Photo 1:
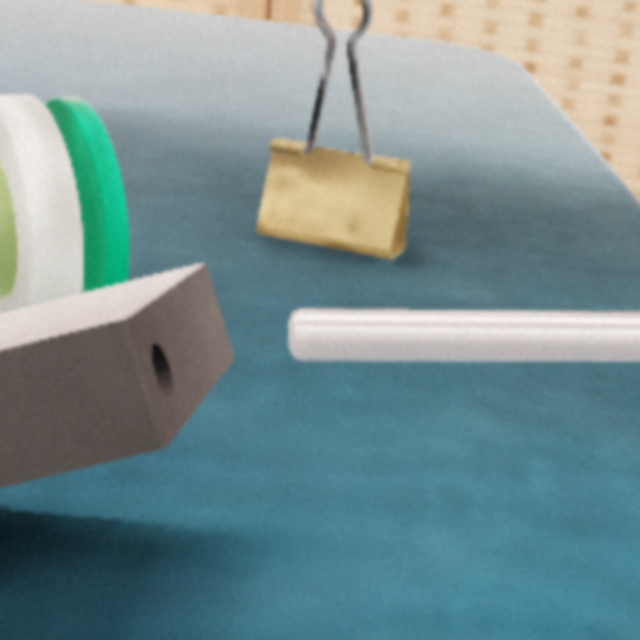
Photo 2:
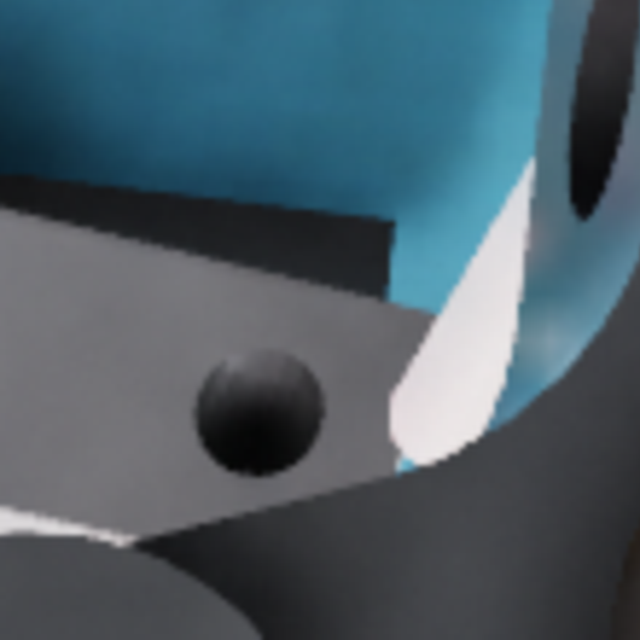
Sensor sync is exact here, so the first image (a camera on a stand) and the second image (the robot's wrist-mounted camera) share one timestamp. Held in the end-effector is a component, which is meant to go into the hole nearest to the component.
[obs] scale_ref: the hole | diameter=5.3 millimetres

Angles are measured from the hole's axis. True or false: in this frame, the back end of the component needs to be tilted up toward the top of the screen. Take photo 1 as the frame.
True

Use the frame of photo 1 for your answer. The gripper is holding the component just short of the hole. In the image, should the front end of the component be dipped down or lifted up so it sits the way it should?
down

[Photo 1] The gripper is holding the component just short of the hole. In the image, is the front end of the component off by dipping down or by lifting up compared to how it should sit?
up

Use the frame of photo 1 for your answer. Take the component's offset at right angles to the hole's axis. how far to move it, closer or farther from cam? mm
farther, 7 mm

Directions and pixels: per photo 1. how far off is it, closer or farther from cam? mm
closer, 7 mm

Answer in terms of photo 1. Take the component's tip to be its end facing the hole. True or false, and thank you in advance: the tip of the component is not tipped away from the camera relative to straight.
False

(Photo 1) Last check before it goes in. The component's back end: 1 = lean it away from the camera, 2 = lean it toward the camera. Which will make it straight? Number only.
1

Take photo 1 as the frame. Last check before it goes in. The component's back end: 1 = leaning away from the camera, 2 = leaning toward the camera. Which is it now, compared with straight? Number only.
2
